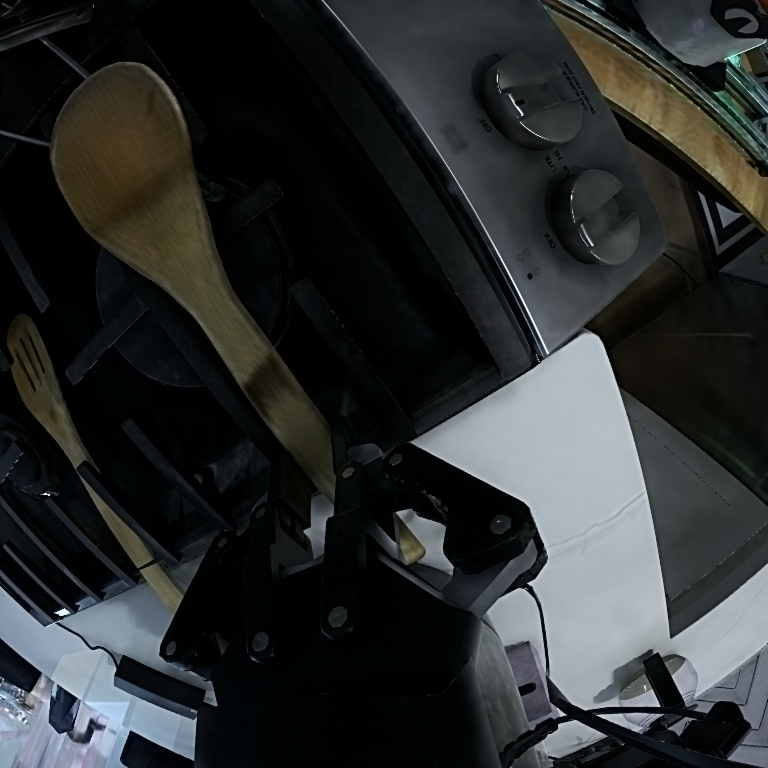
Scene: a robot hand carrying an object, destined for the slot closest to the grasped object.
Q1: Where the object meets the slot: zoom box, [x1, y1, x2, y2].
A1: [340, 500, 570, 730]
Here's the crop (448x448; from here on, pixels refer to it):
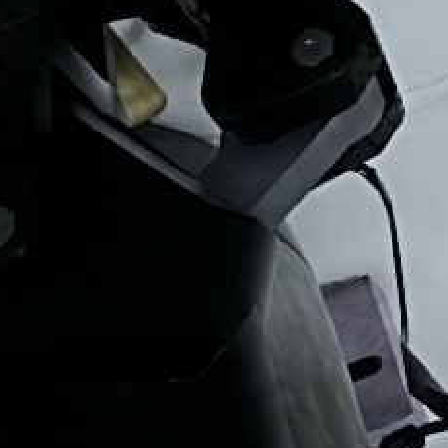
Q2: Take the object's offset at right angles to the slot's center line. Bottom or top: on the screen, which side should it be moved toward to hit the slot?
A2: bottom
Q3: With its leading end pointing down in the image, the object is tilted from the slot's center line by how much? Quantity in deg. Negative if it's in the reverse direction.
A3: -4
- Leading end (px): (133, 117)
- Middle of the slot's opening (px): (349, 373)
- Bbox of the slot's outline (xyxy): [321, 358, 377, 389]
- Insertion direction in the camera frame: [0.53, 0.78, 0.33]
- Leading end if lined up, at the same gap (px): (129, 176)
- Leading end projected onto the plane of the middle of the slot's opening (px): (345, 333)
